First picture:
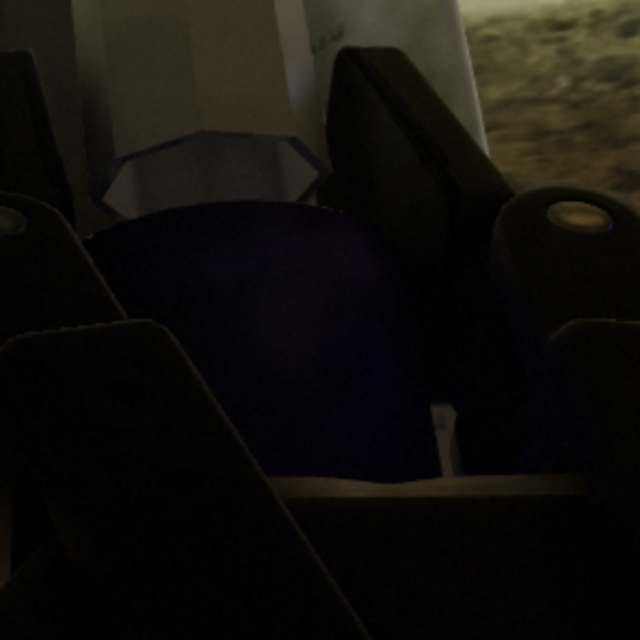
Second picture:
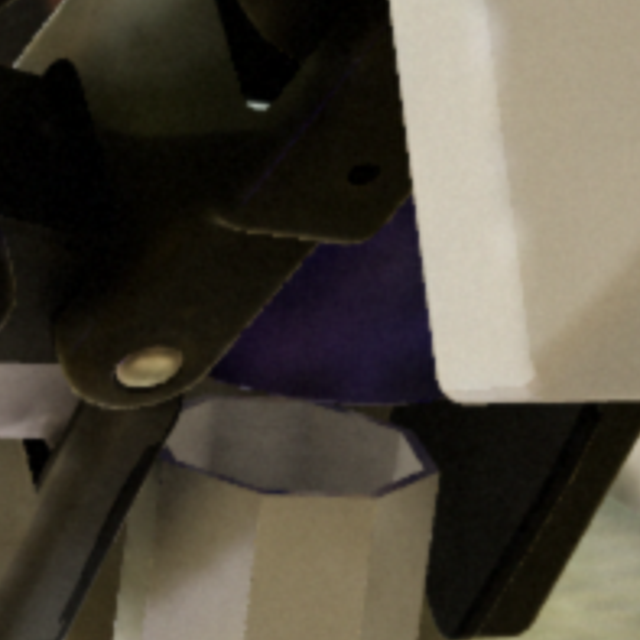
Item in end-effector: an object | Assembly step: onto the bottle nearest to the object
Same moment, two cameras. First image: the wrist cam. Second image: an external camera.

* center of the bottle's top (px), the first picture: (208, 187)
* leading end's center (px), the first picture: (216, 289)
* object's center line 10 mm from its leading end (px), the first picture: (228, 383)
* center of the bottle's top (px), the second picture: (289, 445)
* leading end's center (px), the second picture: (296, 313)
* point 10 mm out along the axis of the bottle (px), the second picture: (304, 324)
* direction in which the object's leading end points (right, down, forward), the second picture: [-0.15, 0.89, 0.43]
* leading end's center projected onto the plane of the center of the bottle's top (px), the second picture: (280, 436)
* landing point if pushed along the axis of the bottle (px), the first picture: (204, 196)
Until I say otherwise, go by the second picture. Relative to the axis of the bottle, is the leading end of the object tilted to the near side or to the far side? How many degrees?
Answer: 4 deg to the far side
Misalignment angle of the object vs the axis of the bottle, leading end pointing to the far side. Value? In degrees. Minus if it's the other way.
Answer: 4
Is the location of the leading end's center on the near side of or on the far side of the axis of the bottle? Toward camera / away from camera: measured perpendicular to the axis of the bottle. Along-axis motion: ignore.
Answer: far side
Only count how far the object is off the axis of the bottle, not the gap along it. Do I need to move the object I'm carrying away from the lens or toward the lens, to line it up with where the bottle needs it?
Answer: I need to move it toward the lens.
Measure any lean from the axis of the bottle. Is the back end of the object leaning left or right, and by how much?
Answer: Right, 3°
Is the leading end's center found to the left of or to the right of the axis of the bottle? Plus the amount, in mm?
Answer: 0.8 mm left
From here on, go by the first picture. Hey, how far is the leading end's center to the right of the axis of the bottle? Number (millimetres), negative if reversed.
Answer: -0.5
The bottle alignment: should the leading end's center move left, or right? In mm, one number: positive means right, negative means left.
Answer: 0.5
